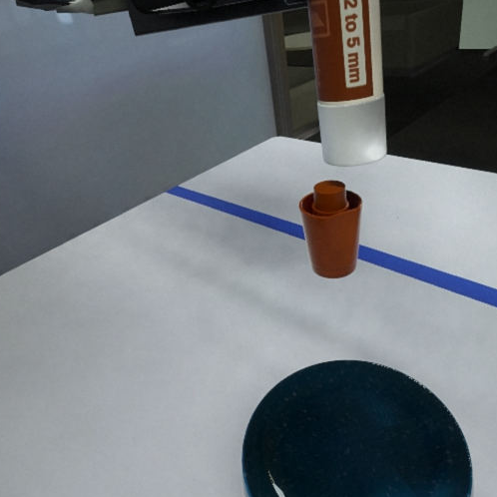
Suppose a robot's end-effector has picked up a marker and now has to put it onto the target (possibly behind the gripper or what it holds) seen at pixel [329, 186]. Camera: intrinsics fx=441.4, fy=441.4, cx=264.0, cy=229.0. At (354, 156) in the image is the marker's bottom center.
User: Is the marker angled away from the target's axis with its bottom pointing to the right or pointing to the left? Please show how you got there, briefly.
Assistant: Bottom at (354, 156)
30 mm back along its center line: (346, 44)
If it were straight, that would be at (352, 44)
The difference has a component of 5.8 px to the left
At about 4.03 px/mm, that's 5.8 / 4.03 = 1.4 mm
Its upper end leans asin(1.4 / 30) = 3° that way, so its bottom points to the right
So: right

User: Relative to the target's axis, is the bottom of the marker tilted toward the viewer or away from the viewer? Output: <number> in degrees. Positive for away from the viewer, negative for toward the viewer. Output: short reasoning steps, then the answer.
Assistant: If it were straight, the marker would be seen about 68° from end-on
It's seen about 72° from end-on
Its upper end leans 72 - 68 = 4° away from the viewer, so its bottom points toward the viewer
So: -4

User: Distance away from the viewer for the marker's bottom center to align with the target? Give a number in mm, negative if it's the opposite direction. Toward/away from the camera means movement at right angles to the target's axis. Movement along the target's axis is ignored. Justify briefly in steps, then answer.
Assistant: Bottom at (354, 156), target at (329, 186)
Gap along the axis ≈ 7.4 mm
Pushed straight on, it lands at (355, 179)
Its miss has a component of 5.4 px away from the viewer
Scale that way ≈ 1.48 px/mm
Offset = 5.4 / 1.48 = 3.6 mm
So: -3.6
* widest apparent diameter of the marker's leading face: 64 px
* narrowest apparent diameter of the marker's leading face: 19 px
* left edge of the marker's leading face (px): (323, 159)
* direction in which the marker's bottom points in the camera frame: [0.16, 0.89, 0.43]
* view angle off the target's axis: 64 degrees
